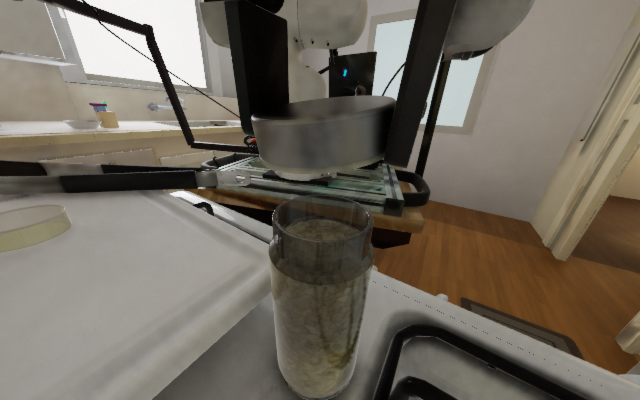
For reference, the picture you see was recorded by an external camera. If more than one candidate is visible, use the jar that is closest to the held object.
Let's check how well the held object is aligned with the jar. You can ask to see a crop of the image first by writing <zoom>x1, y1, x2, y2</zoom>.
<zoom>220, 120, 450, 350</zoom>
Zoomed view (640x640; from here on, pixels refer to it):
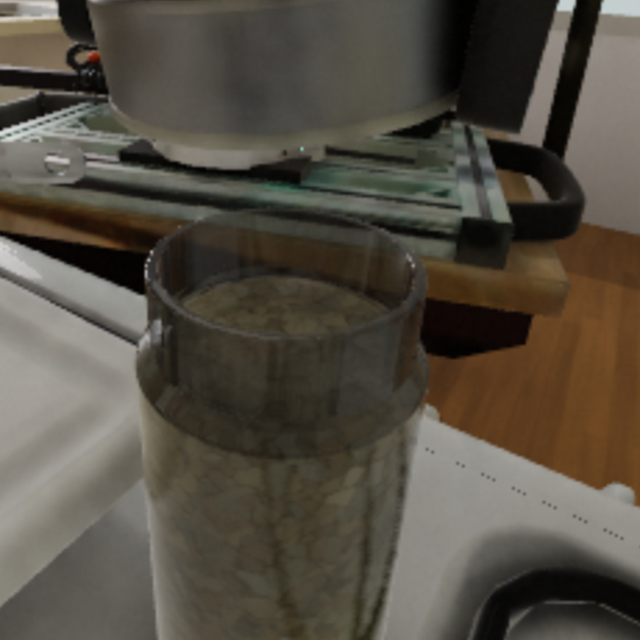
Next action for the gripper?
Swing the held object's top 8° to the right and 7° further from the camera, pivoting on its lower end. Shift the held object 2.4 mm nearer to the camera. Then slide it straight on.
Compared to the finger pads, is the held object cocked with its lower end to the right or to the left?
right
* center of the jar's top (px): (286, 259)
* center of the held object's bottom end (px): (294, 77)
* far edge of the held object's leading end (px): (293, 33)
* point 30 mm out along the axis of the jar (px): (296, 33)
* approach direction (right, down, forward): [-0.03, 0.91, 0.41]
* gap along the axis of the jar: 24.5 mm
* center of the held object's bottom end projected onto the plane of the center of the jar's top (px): (286, 251)
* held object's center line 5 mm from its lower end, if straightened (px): (295, 35)
